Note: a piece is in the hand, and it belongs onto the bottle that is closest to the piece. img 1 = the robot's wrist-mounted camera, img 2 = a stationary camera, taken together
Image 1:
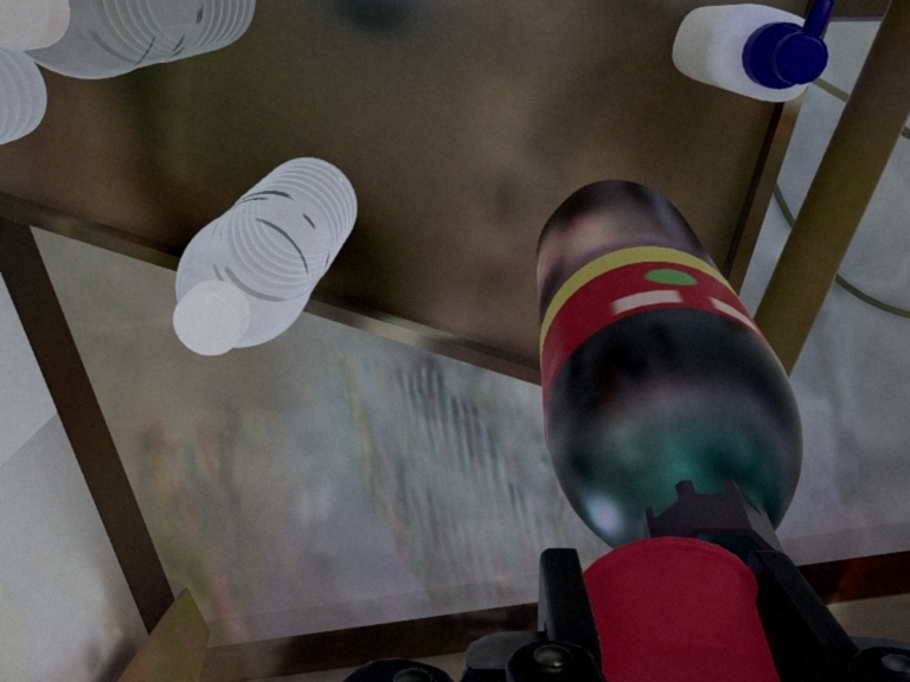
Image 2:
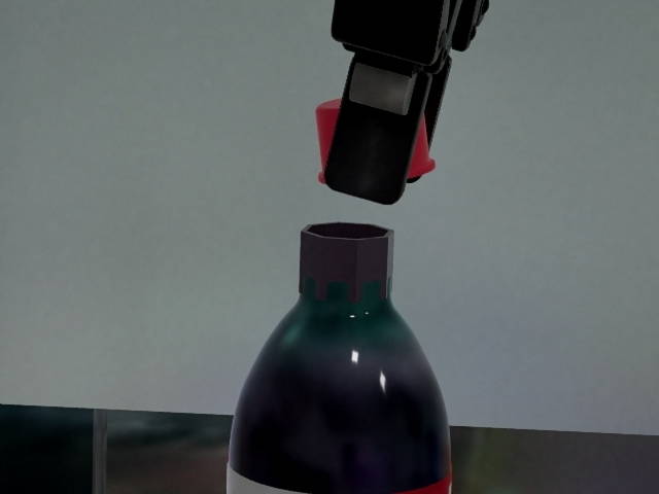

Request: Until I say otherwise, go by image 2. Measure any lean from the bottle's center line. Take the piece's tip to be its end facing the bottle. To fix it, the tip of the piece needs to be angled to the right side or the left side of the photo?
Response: It needs to be angled to the left side.
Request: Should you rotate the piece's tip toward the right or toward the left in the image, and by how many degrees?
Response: Toward the left, 9°
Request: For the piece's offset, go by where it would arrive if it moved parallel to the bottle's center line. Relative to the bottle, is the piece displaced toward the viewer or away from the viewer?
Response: Away from the viewer
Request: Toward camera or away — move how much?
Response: 11.7 mm toward the camera.
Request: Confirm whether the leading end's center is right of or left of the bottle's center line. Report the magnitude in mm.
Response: right, 7.4 mm
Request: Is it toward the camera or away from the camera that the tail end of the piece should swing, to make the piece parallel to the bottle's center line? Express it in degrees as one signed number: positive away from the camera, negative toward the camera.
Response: -1
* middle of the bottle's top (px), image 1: (719, 583)
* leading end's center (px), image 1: (663, 606)
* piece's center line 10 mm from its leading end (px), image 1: (672, 652)
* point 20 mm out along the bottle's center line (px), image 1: (744, 656)
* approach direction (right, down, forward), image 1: [0.06, -0.37, 0.93]
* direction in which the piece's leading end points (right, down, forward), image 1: [0.04, -0.51, 0.86]
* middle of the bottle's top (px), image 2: (347, 230)
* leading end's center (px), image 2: (377, 174)
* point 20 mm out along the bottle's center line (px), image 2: (350, 158)
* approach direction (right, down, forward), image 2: [-0.04, 0.98, 0.21]
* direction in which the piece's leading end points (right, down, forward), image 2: [0.12, 0.98, 0.19]
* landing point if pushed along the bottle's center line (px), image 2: (375, 222)
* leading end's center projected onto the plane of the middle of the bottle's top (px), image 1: (651, 559)
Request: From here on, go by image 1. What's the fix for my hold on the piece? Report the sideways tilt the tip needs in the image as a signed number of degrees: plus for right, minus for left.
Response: -2°
